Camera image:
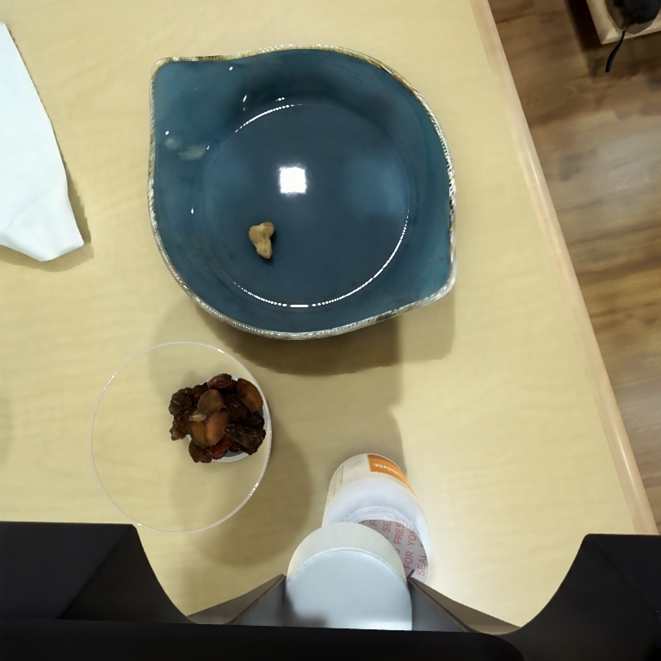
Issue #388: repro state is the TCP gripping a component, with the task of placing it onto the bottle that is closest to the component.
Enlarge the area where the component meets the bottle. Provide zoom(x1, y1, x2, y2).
zoom(200, 341, 520, 661)
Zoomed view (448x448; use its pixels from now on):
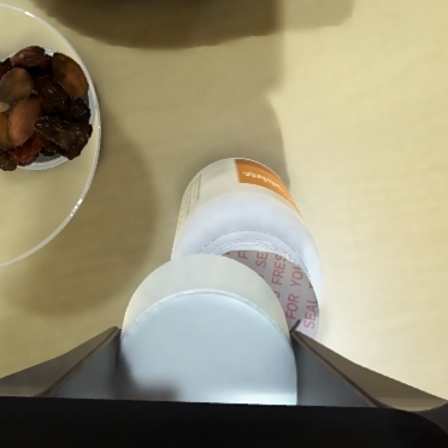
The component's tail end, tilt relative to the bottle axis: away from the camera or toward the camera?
Away
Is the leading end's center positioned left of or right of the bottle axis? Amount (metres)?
Left, 0.013 m
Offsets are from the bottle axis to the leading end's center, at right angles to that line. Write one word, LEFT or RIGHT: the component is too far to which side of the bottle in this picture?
LEFT
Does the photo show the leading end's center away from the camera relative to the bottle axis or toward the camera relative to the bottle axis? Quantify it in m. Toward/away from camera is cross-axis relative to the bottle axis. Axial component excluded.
Away, 0.002 m
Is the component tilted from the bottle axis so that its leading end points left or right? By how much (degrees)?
Left, 1.1°
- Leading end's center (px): [204, 336]
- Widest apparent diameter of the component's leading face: 169 px
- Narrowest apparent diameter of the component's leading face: 163 px
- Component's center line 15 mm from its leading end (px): [205, 378]
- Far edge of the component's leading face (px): [209, 421]
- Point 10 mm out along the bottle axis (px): [253, 336]
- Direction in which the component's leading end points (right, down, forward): [0.03, 0.02, 1.00]
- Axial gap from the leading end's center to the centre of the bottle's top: 0.006 m
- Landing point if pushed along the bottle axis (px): [205, 325]
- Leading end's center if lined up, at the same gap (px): [252, 326]
